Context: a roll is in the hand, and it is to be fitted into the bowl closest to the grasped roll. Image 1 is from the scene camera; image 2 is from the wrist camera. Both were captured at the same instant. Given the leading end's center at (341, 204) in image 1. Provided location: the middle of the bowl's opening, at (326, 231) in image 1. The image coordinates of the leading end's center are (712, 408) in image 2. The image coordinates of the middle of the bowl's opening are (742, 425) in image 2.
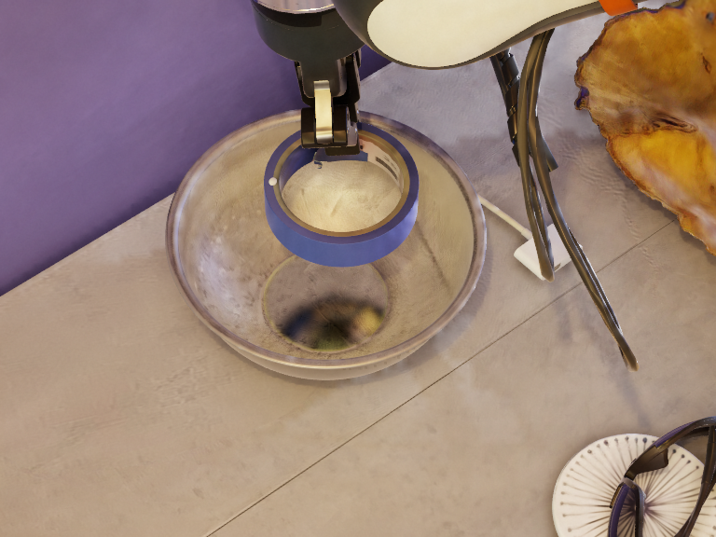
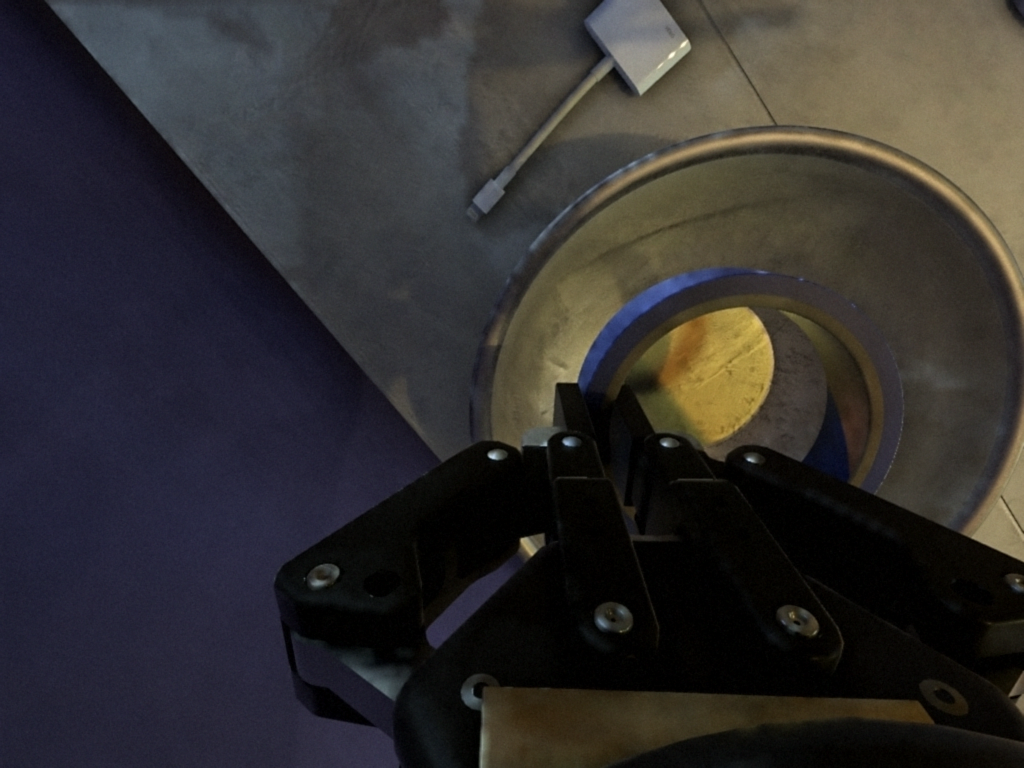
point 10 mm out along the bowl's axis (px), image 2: (753, 436)
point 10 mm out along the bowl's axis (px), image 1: (326, 222)
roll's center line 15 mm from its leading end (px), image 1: (341, 190)
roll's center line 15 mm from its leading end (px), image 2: (727, 423)
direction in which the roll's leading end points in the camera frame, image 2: [0.05, -0.28, 0.96]
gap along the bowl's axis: 8.7 mm
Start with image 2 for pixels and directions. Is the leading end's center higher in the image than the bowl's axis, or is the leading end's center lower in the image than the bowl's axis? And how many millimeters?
9.3 mm higher
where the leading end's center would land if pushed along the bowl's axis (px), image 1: (341, 212)
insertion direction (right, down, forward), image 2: [0.06, -0.28, 0.96]
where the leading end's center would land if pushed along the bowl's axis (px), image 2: (704, 400)
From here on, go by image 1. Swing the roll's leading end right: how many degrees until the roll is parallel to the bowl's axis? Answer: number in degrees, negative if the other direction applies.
0
